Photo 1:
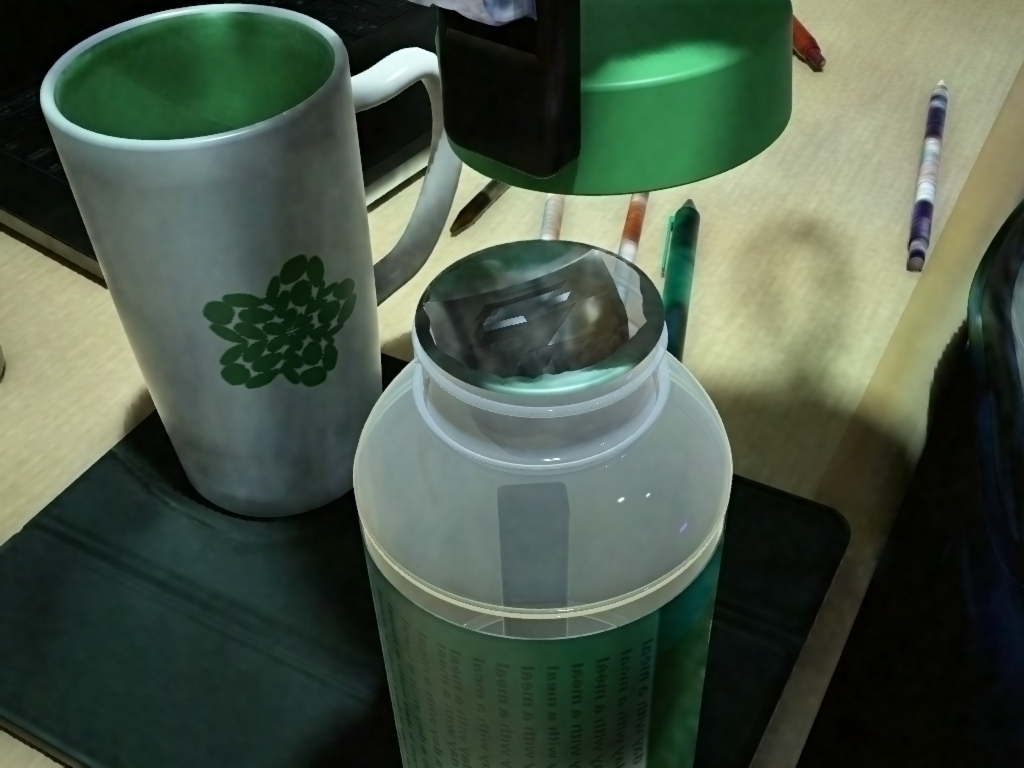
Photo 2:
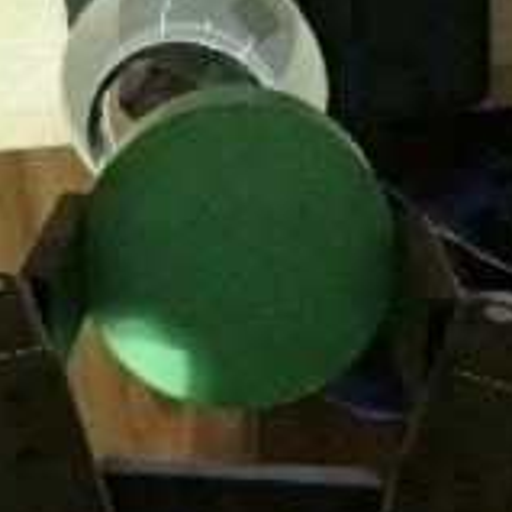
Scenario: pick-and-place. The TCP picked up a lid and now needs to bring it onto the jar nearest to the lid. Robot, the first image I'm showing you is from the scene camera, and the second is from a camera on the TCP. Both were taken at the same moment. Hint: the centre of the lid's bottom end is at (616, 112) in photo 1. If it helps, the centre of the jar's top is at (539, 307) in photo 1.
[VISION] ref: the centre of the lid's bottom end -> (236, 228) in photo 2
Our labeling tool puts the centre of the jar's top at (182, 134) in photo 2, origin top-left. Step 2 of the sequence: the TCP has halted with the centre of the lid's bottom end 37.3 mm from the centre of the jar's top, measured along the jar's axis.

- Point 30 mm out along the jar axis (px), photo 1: (535, 173)
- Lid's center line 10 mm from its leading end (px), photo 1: (613, 58)
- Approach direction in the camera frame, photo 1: [0.04, 0.75, 0.66]
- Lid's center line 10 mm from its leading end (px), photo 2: (236, 246)
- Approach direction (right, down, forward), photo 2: [0.03, -0.25, 0.97]
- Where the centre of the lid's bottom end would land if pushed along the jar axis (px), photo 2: (237, 165)
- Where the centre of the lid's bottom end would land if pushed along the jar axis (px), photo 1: (612, 283)
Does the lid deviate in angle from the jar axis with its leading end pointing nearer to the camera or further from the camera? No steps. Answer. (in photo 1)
Nearer
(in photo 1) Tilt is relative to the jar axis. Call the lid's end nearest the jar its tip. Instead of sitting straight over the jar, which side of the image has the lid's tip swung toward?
Right
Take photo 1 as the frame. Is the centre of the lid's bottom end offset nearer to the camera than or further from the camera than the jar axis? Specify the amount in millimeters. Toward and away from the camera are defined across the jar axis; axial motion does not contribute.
7.7 mm further
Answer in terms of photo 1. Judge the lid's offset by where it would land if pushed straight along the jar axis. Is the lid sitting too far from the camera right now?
Yes
